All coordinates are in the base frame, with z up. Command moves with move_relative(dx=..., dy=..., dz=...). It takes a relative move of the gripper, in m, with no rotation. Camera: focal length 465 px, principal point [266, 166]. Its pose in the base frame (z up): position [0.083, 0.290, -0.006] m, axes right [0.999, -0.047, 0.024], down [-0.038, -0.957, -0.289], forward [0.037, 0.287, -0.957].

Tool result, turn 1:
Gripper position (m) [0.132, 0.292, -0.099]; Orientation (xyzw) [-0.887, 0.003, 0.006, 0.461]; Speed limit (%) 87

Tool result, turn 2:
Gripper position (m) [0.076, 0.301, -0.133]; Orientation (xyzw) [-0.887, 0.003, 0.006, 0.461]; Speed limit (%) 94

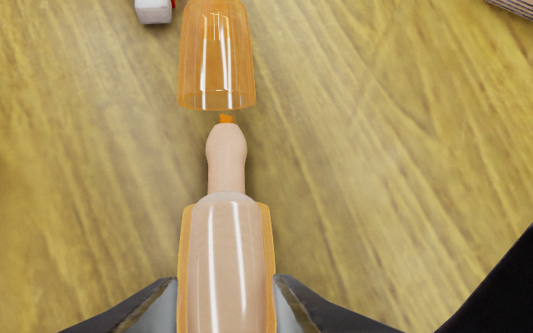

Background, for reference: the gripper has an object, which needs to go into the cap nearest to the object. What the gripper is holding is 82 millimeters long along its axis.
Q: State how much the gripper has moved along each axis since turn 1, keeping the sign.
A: [-0.056, 0.009, -0.034]

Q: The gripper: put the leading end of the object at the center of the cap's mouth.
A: move_relative(dx=-0.003, dy=0.003, dz=0.004)
